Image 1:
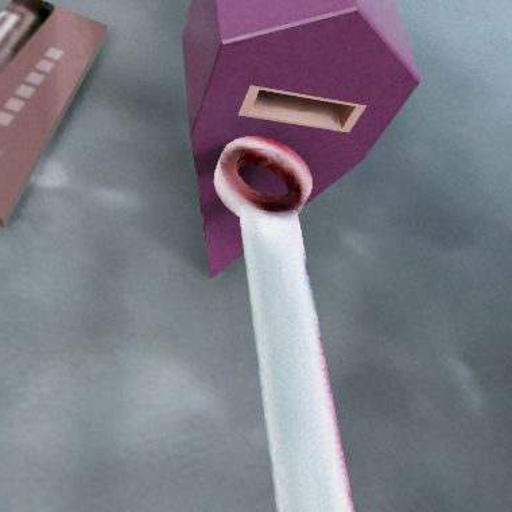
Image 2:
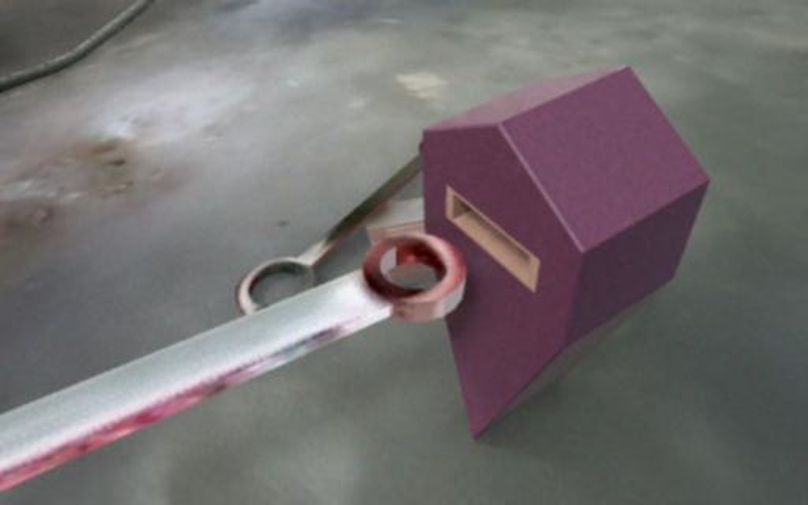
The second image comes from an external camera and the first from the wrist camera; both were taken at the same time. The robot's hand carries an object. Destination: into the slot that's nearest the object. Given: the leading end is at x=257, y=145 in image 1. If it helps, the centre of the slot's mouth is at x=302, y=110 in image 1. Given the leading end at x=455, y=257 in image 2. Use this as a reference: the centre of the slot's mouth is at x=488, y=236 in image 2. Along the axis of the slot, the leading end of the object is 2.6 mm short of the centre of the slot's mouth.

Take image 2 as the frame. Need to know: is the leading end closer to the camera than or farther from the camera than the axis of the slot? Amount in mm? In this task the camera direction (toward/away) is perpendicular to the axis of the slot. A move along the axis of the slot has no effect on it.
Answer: farther, 14 mm
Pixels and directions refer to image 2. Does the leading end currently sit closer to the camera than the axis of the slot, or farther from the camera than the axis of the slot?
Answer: farther
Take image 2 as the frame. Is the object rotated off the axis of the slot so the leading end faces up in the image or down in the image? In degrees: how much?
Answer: down, 4°
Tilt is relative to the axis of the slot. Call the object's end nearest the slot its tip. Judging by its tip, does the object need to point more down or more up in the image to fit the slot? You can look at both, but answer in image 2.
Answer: up
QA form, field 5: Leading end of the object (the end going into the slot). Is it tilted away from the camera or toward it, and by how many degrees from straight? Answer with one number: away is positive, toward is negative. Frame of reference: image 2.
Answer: 3°
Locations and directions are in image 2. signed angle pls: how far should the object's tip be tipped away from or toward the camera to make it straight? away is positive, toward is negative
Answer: -3°
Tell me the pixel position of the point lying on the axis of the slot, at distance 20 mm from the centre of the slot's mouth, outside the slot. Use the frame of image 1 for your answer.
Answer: x=315, y=175
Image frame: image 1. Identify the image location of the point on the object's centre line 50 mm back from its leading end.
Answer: x=285, y=315
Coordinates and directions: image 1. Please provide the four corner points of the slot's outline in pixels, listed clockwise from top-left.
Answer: x=259, y=89, x=356, y=106, x=341, y=129, x=248, y=114
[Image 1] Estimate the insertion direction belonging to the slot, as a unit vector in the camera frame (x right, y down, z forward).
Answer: [-0.11, -0.89, 0.44]
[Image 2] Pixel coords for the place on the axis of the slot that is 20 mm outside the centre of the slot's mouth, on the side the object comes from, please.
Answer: x=413, y=275
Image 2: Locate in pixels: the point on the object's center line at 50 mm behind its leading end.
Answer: x=257, y=342
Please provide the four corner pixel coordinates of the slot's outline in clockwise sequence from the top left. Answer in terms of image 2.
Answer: x=453, y=193, x=530, y=256, x=526, y=283, x=452, y=219
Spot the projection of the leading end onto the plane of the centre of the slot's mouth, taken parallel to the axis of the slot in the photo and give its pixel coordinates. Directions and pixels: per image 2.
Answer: x=463, y=253
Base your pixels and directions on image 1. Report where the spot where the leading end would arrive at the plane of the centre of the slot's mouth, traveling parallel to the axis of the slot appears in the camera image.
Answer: x=256, y=137
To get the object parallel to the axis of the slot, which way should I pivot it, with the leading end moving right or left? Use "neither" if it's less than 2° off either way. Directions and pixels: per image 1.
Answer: neither
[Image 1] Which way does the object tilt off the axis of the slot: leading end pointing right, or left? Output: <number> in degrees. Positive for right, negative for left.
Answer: -1
